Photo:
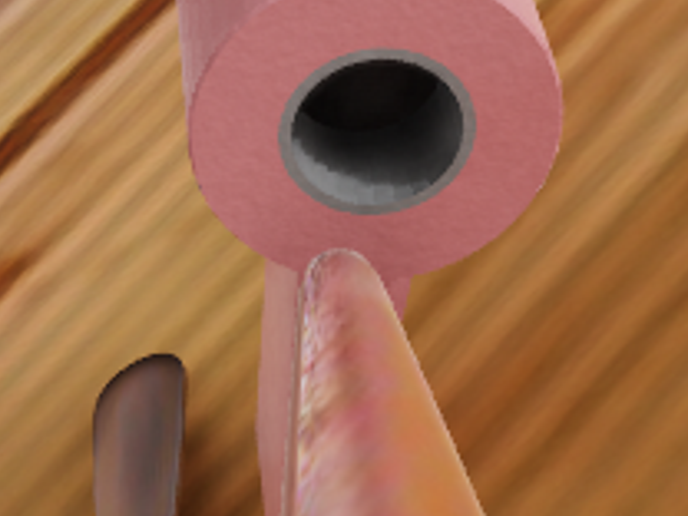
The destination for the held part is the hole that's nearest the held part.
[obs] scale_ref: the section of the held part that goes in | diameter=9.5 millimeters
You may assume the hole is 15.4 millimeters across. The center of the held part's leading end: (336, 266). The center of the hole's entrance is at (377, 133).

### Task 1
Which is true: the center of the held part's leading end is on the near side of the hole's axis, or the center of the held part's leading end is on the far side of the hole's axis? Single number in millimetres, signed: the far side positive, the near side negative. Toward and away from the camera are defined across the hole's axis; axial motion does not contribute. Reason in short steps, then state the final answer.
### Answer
Leading end at (336, 266), hole at (377, 133)
Gap along the axis ≈ 10.2 mm
Pushed straight in, it lands at (325, 198)
Its miss has a component of 54.8 px to the far side
Scale that way ≈ 9.21 px/mm
Offset = 54.8 / 9.21 = 6.0 mm
Answer: 6.0
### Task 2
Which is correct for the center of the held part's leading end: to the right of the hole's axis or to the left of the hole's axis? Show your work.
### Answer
Leading end at (336, 266), hole at (377, 133)
Gap along the axis ≈ 10.2 mm
Pushed straight in, it lands at (325, 198)
Its miss has a component of 63.3 px left
Scale that way ≈ 11.18 px/mm
Offset = 63.3 / 11.18 = 5.7 mm
Answer: left
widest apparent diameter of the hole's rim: 174 px
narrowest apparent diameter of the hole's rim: 144 px
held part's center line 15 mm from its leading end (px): (354, 374)
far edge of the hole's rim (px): (389, 203)
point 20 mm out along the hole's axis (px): (405, 267)
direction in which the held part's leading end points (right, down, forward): [-0.12, -0.57, 0.82]
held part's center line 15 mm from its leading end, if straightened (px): (354, 376)
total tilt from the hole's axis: 0°
